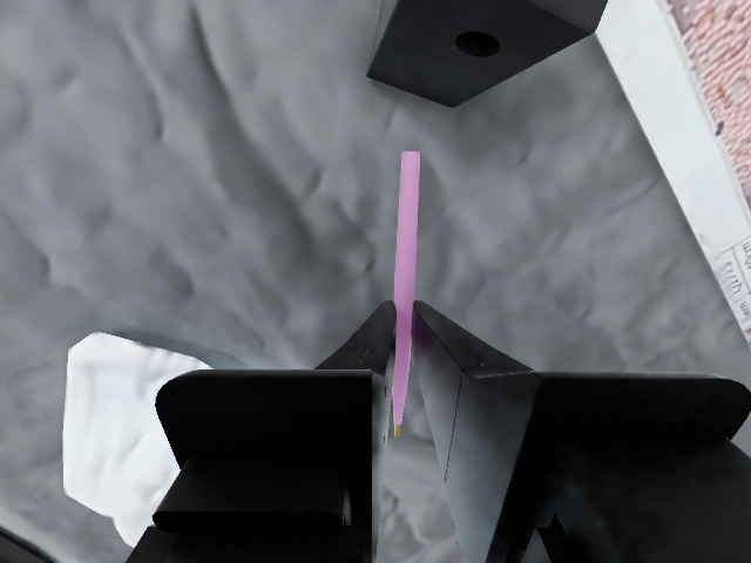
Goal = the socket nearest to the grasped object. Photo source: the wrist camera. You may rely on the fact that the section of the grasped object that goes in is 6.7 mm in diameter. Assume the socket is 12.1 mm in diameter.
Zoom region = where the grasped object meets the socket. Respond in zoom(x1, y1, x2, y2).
zoom(330, 0, 640, 310)
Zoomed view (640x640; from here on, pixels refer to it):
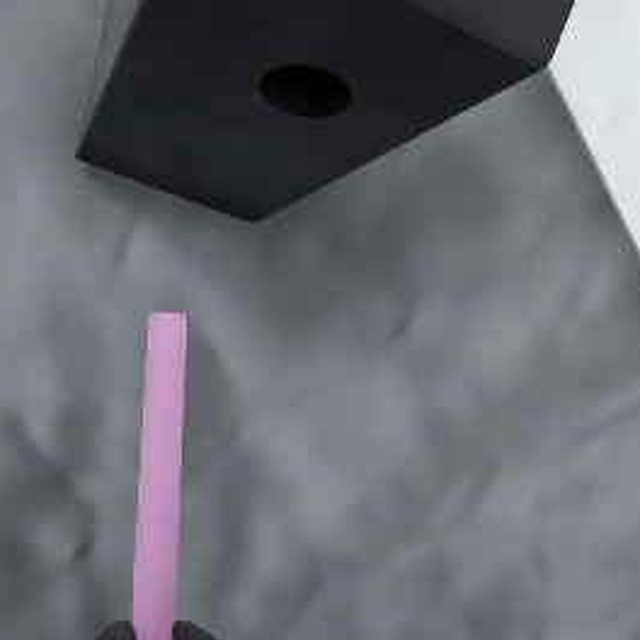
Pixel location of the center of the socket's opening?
(305, 93)
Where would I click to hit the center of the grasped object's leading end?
(168, 313)
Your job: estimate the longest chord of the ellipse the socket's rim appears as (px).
93 px
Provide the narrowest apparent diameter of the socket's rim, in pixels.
52 px
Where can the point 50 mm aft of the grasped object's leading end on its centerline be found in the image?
(152, 623)
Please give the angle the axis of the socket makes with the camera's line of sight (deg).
65 deg
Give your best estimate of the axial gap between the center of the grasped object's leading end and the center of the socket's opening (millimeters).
29.8 mm
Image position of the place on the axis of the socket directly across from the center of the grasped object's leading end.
(232, 332)
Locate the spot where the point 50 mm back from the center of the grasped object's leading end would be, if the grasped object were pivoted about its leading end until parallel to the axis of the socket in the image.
(83, 629)
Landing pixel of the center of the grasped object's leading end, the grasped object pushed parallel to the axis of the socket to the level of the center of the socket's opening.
(234, 67)
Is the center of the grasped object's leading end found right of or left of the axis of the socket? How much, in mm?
left, 9.7 mm
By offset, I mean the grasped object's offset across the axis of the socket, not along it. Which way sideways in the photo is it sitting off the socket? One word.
left
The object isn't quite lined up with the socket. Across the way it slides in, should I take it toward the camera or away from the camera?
away
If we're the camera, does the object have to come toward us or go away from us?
away from us
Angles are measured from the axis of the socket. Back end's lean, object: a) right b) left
a
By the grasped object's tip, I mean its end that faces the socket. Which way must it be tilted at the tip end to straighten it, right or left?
right
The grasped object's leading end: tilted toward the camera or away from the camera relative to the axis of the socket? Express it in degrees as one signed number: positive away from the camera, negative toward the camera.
-9
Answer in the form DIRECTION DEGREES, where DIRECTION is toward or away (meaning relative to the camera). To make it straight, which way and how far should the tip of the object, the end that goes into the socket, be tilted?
away 9
